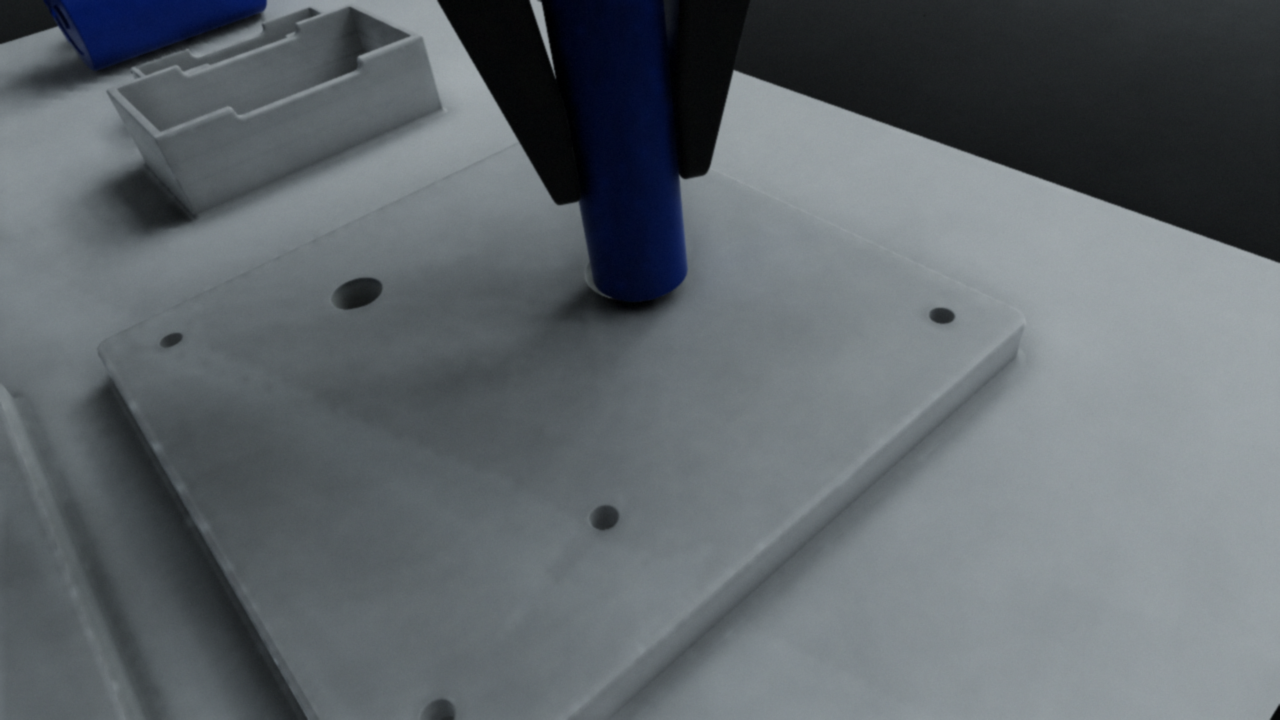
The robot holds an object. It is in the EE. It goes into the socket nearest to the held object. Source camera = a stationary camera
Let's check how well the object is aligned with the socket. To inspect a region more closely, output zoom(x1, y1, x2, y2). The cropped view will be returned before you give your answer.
zoom(360, 0, 910, 550)
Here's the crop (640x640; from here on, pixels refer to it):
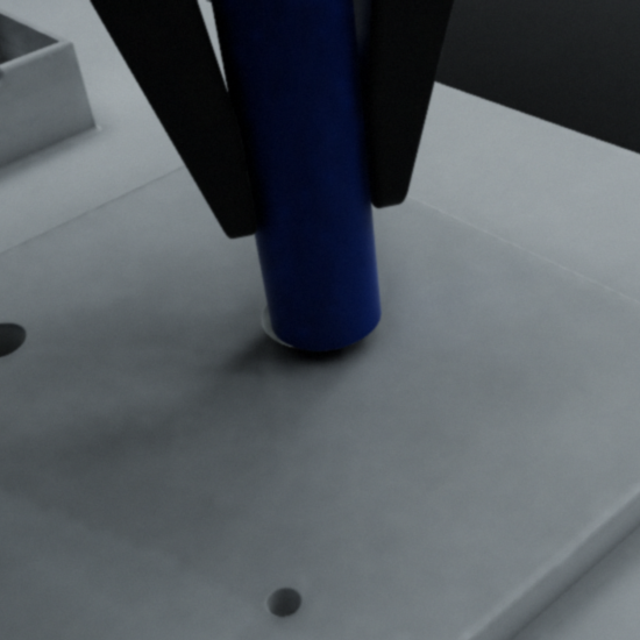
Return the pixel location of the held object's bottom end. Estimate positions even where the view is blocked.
(326, 318)
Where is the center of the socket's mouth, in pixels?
(319, 312)
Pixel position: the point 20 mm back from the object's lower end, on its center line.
(309, 195)
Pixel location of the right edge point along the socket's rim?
(377, 304)
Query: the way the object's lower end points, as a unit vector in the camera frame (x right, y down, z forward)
[0.11, 0.74, 0.66]
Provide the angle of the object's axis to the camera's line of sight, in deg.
54 degrees
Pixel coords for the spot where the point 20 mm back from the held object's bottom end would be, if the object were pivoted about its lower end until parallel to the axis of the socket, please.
(310, 196)
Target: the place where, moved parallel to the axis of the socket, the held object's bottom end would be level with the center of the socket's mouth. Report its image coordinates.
(327, 328)
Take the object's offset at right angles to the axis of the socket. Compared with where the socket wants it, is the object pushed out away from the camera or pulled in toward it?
Pulled in
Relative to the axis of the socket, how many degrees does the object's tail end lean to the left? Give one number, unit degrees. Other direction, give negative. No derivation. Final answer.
1
